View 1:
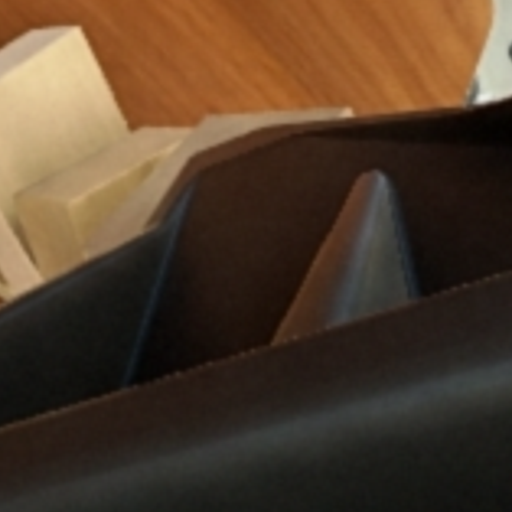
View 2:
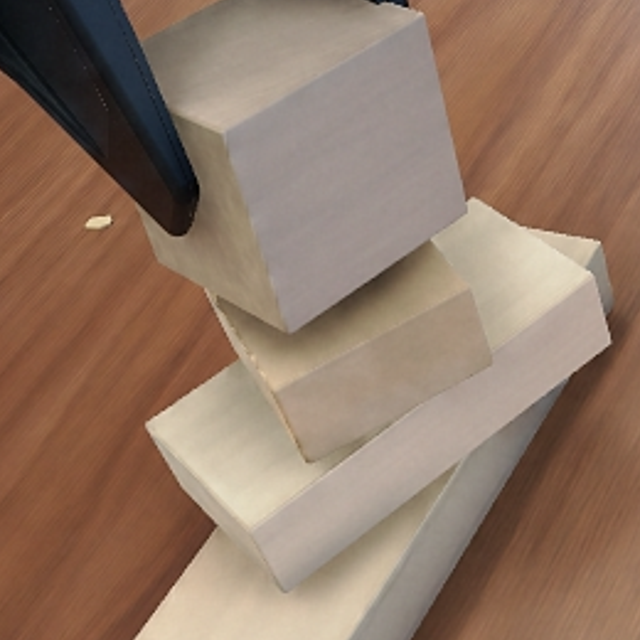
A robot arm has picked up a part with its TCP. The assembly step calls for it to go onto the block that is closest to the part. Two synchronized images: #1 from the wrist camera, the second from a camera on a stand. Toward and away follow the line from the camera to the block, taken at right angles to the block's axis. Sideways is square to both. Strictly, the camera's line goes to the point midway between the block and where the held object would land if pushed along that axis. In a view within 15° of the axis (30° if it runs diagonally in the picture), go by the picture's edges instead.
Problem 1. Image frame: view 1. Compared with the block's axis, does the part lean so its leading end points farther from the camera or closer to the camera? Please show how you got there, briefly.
Leading end at [199, 250]
10 mm back along its center line: [242, 258]
If it were straight, that would be at [248, 260]
The difference has a component of 5.9 px closer to the camera
At about 4.54 px/mm, that's 5.9 / 4.54 = 1.3 mm
Its tail end leans asin(1.3 / 10) = 7° that way, so its leading end points farther from the camera
So: Farther
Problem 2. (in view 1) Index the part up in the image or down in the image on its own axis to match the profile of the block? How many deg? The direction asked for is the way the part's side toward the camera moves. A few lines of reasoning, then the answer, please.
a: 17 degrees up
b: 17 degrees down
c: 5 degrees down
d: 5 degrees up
Across its leading end, its midline runs from [139, 320] to [253, 188]
Matched to the block, that would run from [125, 296] to [263, 210]
So it's rolled about 17° down in the image
So: a
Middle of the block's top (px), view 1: [166, 246]
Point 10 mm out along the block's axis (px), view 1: [212, 254]
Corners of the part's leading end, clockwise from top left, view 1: [206, 113], [295, 254], [192, 385], [78, 246]
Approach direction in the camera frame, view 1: [-0.73, -0.11, 0.67]
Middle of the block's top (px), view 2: [328, 276]
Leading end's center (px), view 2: [313, 239]
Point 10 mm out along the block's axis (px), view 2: [304, 219]
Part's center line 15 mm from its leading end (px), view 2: [281, 138]
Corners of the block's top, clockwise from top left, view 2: [192, 269], [378, 175], [472, 284], [270, 392]
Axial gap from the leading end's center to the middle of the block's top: 6.9 mm
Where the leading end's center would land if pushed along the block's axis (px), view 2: [329, 278]
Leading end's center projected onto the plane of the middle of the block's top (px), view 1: [168, 244]
